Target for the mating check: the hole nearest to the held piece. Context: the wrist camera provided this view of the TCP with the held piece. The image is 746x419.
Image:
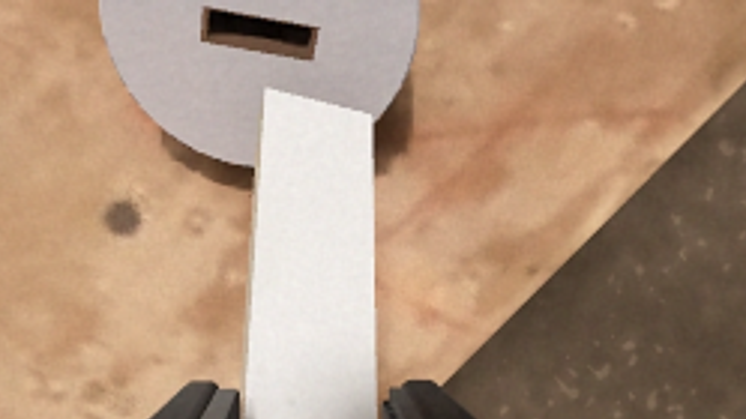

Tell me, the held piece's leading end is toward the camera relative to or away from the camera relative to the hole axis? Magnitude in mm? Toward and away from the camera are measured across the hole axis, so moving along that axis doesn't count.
Toward, 2.7 mm
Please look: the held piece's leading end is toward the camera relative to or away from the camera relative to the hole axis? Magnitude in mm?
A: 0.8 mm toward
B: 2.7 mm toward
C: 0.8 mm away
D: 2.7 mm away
B
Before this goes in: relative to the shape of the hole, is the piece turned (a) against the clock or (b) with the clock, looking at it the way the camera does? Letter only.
b
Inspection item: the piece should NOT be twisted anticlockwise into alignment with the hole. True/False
False
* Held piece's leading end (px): (315,114)
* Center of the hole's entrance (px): (259,34)
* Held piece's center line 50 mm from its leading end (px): (309,324)
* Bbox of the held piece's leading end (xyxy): [258, 87, 371, 140]
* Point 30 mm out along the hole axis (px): (250,133)
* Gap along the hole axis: 26.8 mm
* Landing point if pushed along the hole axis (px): (318,26)
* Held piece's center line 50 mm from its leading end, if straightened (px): (306,320)
